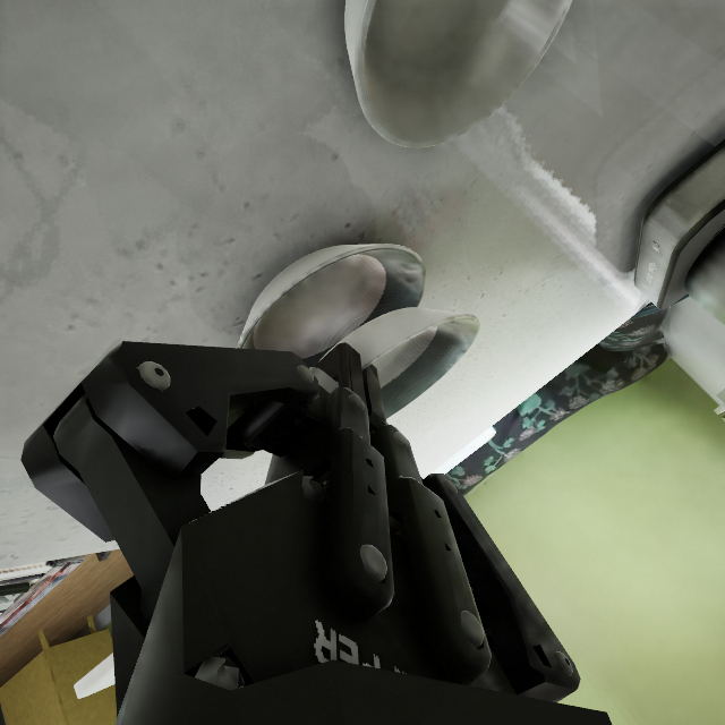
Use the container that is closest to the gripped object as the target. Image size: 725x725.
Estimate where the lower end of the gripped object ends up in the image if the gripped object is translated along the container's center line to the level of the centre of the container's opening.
[347, 330]

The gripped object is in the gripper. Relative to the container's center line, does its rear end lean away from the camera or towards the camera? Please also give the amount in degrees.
6° away

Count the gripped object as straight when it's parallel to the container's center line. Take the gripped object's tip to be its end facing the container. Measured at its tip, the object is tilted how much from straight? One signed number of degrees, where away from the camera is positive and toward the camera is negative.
-6°

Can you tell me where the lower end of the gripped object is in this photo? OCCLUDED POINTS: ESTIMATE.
[362, 351]

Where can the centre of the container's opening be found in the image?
[336, 330]

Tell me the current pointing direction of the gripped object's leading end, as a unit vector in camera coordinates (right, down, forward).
[-0.55, -0.78, 0.30]

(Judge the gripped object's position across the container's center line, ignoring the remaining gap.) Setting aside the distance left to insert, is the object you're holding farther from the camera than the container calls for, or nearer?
Farther

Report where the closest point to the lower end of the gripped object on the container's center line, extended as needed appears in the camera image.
[351, 351]

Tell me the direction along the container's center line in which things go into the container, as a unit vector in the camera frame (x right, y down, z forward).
[-0.53, -0.75, 0.40]
